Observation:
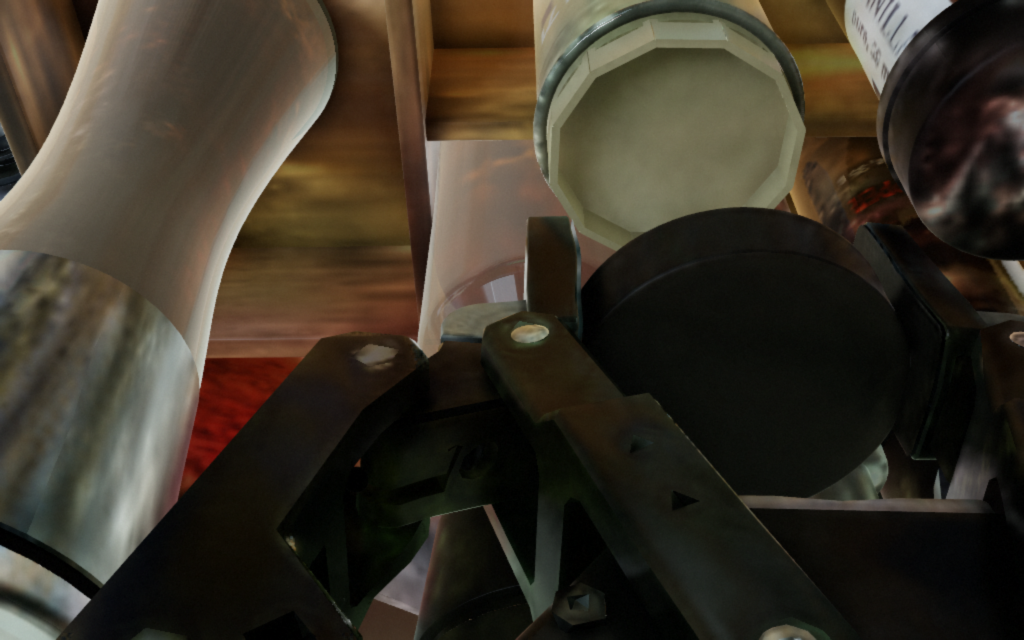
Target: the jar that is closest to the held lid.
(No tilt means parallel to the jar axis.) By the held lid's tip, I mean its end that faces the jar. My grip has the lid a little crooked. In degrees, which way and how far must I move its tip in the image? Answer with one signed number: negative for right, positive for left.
-2°

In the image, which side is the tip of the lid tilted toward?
Left

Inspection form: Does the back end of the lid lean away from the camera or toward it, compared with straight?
The back end leans 4° toward the camera.

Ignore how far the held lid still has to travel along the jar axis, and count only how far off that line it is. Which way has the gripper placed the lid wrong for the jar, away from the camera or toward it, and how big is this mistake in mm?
Away from the camera, 14.6 mm.

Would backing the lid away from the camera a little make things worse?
Yes

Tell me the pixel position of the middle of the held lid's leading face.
(722, 349)

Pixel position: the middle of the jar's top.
(675, 157)

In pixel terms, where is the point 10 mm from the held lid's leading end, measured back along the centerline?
(734, 390)

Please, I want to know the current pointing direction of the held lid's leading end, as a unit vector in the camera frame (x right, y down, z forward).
[0.00, -0.57, 0.82]

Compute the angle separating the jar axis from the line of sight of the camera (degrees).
31°

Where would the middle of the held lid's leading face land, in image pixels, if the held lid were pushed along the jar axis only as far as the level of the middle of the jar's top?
(691, 224)

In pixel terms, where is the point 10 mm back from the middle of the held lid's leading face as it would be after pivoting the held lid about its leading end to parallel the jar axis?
(732, 394)
